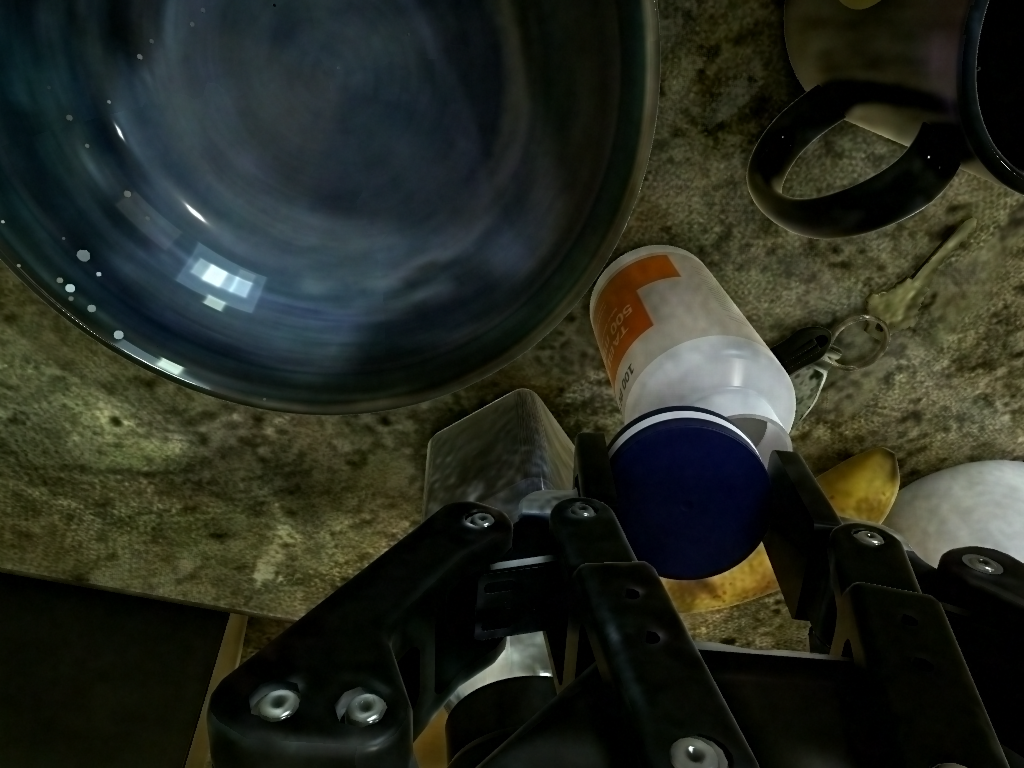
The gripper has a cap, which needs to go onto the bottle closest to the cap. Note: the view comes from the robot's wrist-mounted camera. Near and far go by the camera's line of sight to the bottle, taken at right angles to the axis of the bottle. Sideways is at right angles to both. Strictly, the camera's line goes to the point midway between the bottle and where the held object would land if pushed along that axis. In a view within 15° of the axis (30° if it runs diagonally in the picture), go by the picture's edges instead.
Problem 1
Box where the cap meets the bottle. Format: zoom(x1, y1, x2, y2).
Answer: zoom(480, 280, 870, 670)
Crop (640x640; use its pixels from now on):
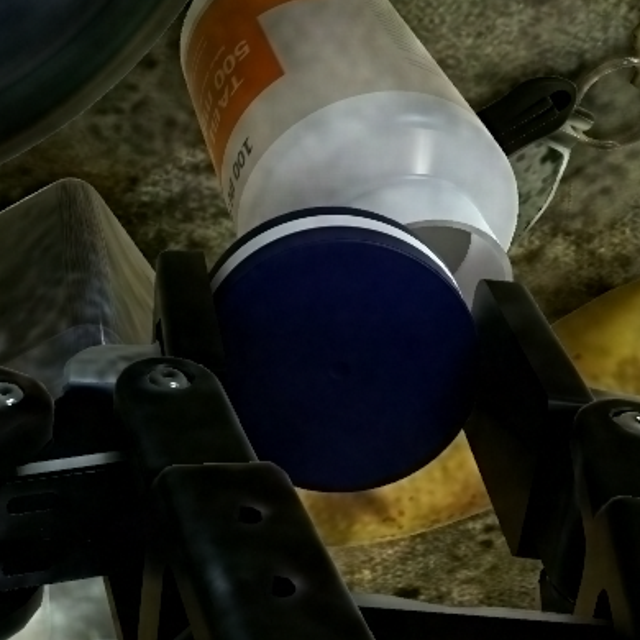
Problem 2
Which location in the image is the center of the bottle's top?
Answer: [417, 298]
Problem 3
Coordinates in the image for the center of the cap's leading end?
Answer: [326, 332]
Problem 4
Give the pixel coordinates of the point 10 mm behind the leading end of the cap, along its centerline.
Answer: [335, 360]
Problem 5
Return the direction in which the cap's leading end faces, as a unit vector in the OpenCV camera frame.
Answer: [0.10, -0.27, 0.96]
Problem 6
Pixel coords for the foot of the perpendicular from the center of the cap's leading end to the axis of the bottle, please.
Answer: [450, 360]
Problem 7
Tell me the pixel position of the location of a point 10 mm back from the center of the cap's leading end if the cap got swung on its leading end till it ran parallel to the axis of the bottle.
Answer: [344, 376]
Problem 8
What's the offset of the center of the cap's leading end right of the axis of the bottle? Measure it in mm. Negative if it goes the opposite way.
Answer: -15.0
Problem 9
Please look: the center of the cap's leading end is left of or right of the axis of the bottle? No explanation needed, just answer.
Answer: left
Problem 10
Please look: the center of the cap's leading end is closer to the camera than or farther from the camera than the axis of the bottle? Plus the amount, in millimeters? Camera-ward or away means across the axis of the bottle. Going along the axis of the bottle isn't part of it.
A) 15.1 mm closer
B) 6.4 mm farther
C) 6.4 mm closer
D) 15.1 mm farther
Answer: A
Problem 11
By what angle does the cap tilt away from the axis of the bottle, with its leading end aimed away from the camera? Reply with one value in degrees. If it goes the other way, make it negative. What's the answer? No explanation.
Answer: 18
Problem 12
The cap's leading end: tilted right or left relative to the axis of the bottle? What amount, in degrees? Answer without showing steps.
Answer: 0°
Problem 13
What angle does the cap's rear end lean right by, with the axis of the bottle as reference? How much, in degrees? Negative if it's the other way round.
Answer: 0
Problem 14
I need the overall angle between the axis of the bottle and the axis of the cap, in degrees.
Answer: 18°
